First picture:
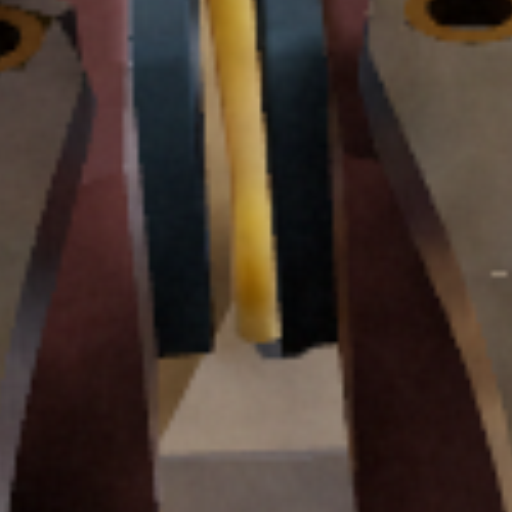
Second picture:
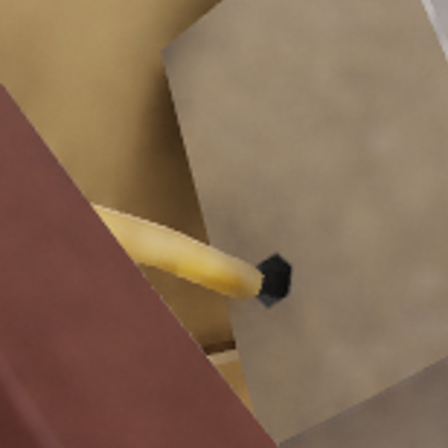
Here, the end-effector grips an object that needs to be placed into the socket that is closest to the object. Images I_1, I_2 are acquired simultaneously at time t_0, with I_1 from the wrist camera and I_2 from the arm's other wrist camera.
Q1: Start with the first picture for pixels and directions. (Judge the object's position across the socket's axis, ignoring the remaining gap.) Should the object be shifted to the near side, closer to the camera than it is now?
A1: Yes

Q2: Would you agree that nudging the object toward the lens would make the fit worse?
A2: No

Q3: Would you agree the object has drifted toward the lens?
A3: No

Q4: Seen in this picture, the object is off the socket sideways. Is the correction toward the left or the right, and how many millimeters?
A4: Toward the right, 2.3 mm

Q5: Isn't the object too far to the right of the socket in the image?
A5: No

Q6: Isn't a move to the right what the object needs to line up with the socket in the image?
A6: Yes

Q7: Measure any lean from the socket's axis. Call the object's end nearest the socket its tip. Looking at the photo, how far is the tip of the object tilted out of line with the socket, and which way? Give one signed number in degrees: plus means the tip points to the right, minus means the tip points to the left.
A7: -8°

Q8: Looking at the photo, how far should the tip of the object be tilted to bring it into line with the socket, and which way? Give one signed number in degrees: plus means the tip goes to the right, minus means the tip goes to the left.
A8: 8°

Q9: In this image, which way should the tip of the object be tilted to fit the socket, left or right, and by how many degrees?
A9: Right, 8 degrees
